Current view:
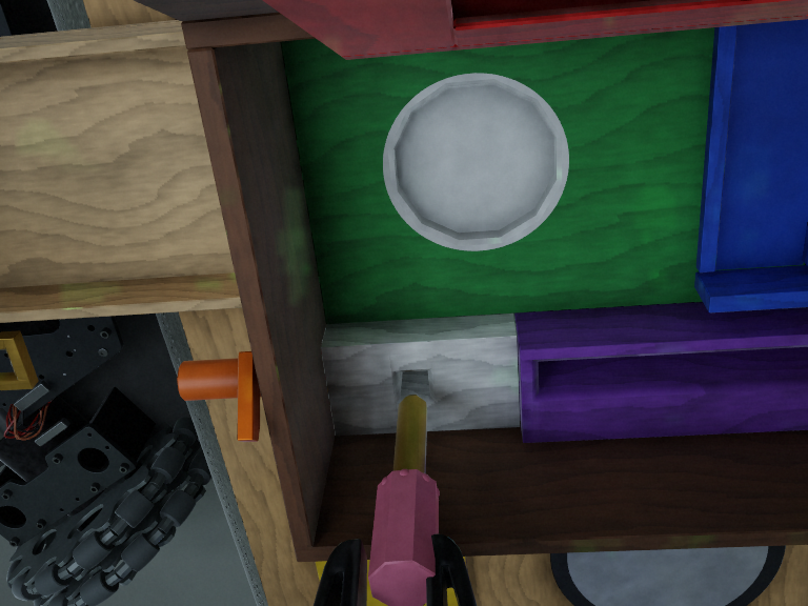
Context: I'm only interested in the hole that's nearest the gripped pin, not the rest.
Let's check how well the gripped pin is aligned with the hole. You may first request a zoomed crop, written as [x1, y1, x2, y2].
[310, 300, 510, 500]
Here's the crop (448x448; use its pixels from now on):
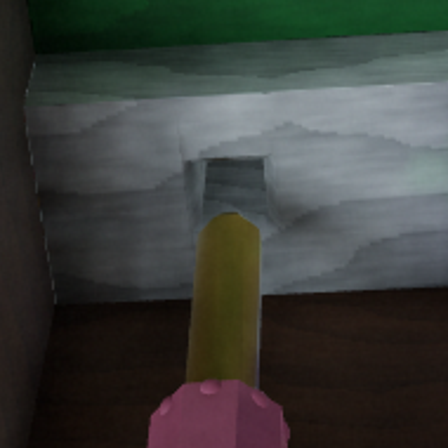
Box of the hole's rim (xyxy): [187, 159, 275, 230]
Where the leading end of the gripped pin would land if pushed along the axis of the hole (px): (234, 176)
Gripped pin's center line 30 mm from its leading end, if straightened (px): (216, 432)
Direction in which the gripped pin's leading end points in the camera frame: [0.04, -0.49, 0.87]
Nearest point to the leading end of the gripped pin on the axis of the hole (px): (228, 243)
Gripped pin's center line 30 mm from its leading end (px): (219, 435)
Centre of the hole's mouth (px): (231, 195)
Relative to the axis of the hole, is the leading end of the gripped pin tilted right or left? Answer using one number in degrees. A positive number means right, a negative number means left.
0
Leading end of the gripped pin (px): (231, 223)
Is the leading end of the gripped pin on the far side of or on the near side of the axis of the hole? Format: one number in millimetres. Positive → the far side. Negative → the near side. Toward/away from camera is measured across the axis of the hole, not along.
-2.3
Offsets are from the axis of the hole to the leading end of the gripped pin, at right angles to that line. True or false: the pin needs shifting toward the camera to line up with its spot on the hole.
False
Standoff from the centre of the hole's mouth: 8.3 mm
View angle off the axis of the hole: 34°
